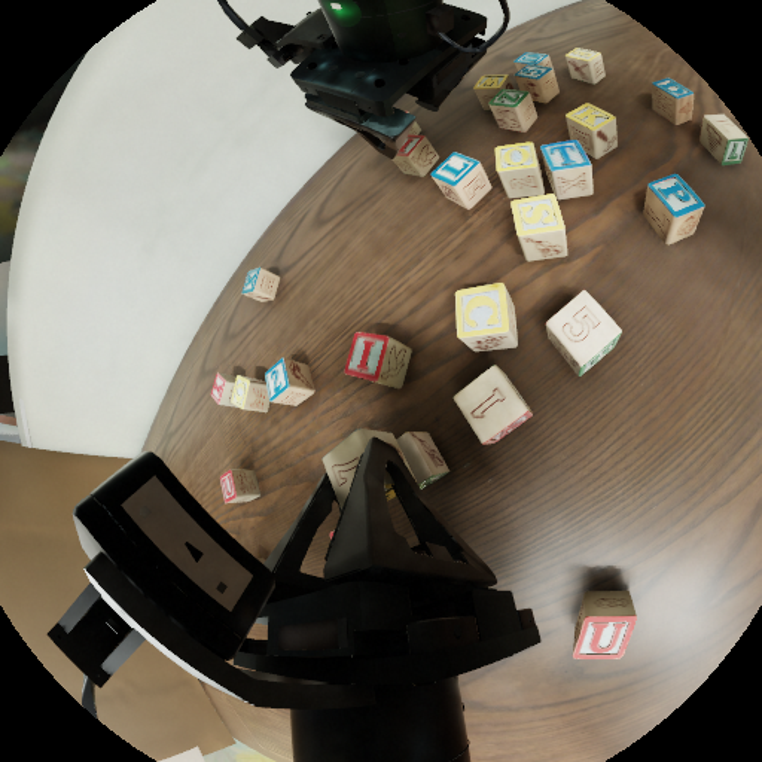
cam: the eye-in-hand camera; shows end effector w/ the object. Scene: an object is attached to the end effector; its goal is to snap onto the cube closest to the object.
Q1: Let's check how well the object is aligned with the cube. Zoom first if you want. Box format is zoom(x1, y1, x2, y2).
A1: zoom(330, 370, 480, 520)
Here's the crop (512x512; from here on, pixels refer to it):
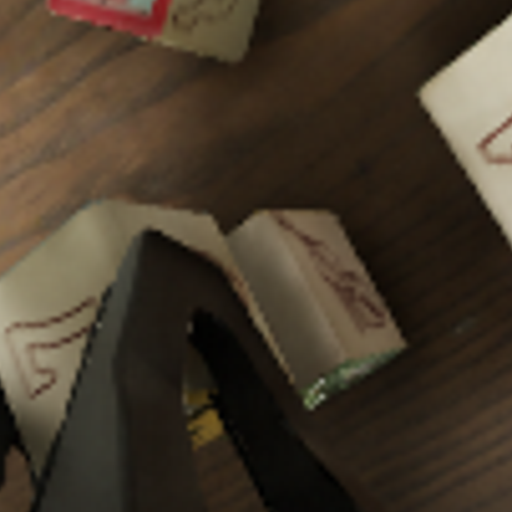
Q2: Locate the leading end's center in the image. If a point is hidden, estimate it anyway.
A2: (190, 344)
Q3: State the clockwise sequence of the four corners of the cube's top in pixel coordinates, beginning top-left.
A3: (139, 293), (259, 208), (343, 366), (212, 444)
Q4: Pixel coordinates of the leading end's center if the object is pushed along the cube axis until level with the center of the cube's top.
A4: (227, 339)
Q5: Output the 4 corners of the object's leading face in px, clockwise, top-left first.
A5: (94, 310), (216, 215), (300, 382), (164, 468)
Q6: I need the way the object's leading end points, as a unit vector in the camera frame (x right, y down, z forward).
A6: [0.60, 0.22, 0.77]
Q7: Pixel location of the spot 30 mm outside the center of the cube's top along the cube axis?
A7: (131, 342)
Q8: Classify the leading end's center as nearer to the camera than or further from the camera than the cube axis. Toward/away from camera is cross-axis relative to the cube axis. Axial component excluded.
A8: Further
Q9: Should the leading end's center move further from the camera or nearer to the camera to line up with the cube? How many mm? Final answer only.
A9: 2.0 mm nearer
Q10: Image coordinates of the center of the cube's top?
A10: (236, 328)
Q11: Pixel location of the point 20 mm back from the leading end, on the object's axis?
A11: (109, 346)
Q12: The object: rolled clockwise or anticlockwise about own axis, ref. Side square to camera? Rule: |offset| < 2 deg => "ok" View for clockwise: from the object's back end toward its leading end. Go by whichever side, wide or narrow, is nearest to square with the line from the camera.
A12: Anticlockwise
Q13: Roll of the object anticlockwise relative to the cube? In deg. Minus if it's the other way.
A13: 2
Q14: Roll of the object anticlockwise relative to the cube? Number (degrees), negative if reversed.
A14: 2
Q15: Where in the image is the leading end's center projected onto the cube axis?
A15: (199, 333)
